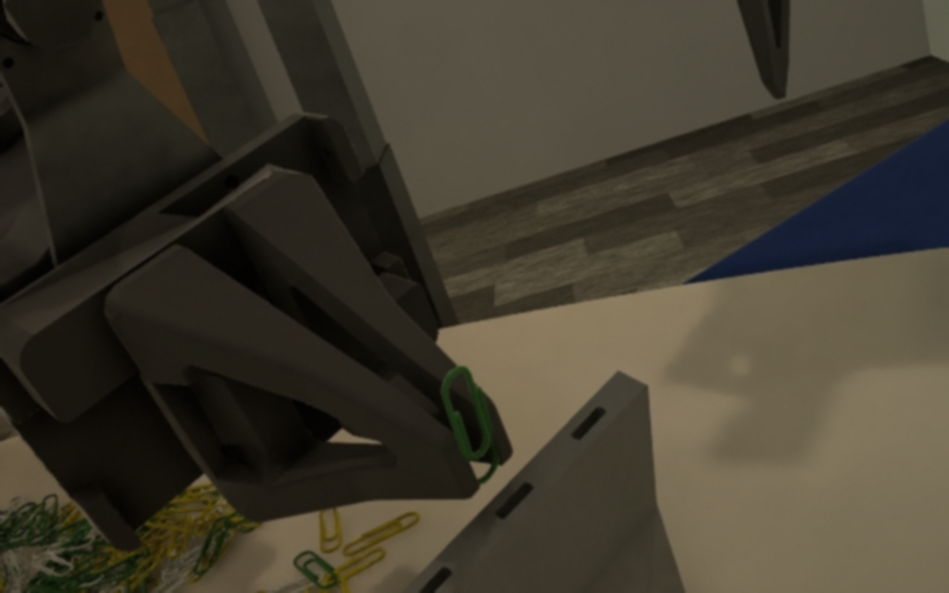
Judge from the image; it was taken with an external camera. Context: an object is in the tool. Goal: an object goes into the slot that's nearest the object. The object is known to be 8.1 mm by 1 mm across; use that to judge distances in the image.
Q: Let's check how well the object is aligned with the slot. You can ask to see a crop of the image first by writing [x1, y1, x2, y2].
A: [400, 350, 580, 530]
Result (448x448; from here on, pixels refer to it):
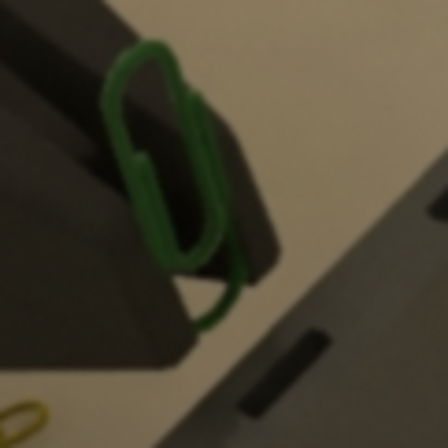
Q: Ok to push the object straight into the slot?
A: No. Move the object 0.0037 m right and 0.0021 m towards the camera. Then guide it straight in.
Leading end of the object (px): [219, 318]
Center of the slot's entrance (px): [284, 373]
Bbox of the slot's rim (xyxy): [237, 328, 331, 419]
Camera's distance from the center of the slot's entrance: 18.2 cm
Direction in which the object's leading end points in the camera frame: [0.20, 0.74, 0.64]
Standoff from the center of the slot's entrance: 0.0057 m
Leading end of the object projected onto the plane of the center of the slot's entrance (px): [231, 363]
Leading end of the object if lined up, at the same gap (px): [273, 328]
